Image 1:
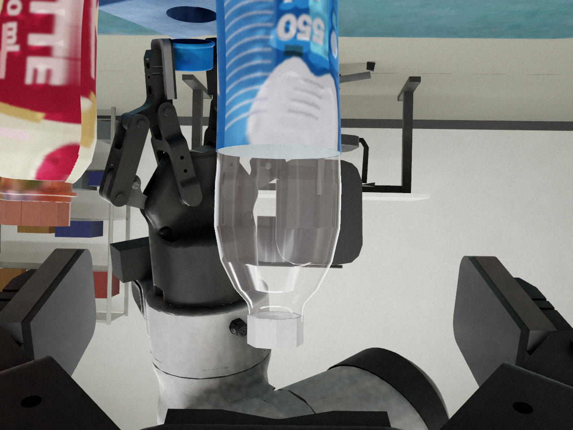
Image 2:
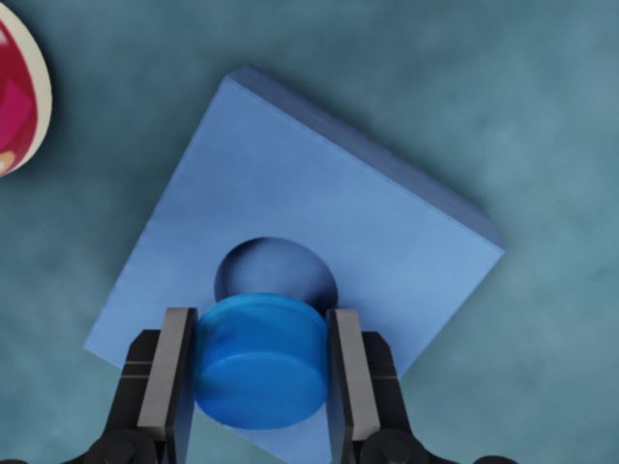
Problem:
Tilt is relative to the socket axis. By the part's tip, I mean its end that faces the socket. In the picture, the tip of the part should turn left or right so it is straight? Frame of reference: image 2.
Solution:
right

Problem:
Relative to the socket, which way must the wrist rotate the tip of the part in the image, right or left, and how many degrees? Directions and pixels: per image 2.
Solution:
Right, 14 degrees

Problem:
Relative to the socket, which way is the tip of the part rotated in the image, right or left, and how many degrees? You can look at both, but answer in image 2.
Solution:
Left, 14 degrees

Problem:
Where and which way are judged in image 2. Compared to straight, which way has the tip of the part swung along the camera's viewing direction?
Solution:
Toward the camera

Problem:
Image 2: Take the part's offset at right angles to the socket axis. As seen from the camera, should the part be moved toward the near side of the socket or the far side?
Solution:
near
